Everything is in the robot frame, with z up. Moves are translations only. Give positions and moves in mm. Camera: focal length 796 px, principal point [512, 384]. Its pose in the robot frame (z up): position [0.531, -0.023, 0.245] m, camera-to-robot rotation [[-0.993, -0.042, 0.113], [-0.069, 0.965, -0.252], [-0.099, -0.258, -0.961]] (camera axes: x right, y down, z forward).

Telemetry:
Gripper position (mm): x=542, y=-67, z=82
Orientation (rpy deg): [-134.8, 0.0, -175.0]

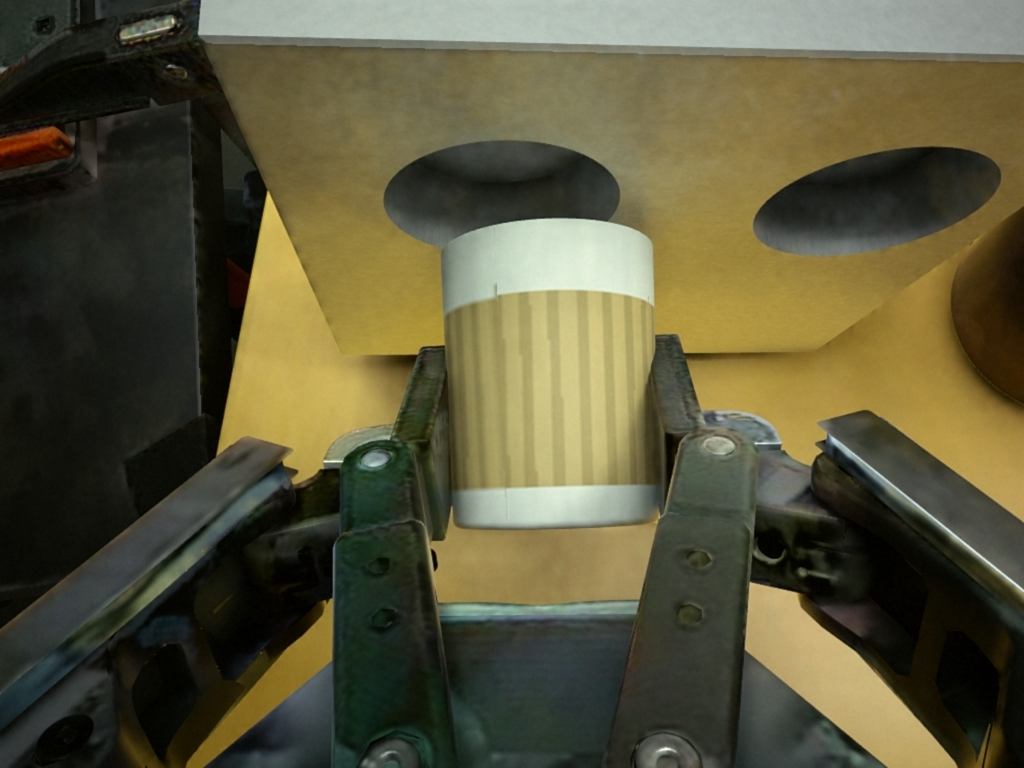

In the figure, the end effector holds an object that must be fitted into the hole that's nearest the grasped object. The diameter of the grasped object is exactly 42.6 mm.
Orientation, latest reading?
[-134.8, 0.0, -175.0]
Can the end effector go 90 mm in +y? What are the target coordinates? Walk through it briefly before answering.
Now at x=542, y=-67, z=82
Move by x=0, y=90, z=0
x: 542 + 0 = 542
y: -67 + 90 = 23
z: 82 + 0 = 82
So: x=542, y=23, z=82
